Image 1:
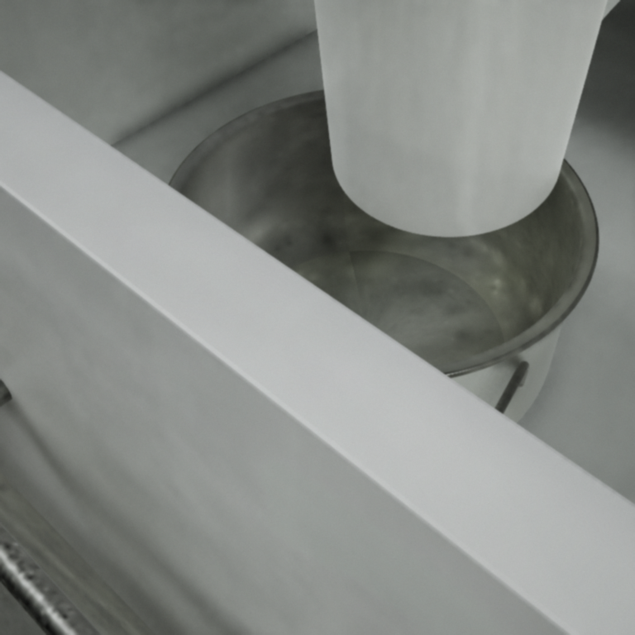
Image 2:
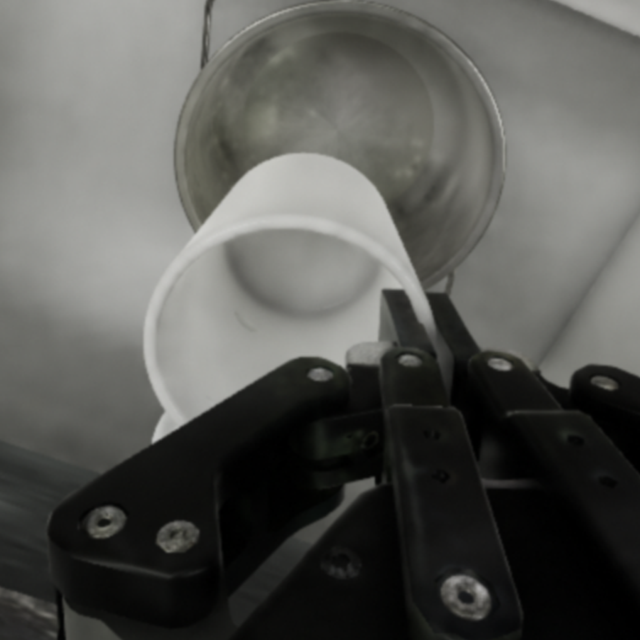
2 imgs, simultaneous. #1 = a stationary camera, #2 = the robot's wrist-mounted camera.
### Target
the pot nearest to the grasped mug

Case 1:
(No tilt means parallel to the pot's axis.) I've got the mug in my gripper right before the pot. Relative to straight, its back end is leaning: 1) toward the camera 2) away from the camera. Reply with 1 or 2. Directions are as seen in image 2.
1
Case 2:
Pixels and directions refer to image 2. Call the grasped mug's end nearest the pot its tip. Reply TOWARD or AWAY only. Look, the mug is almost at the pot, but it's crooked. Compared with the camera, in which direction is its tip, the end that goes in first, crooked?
AWAY
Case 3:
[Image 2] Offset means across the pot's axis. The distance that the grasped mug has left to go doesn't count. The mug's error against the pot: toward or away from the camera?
Away
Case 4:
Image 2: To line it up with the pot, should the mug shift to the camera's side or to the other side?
the camera's side
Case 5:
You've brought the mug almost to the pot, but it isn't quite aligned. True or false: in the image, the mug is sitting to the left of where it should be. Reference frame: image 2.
True
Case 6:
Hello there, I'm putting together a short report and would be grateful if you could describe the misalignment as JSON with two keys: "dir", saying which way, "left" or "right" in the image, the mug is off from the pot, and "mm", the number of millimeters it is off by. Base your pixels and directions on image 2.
{"dir": "left", "mm": 10.5}
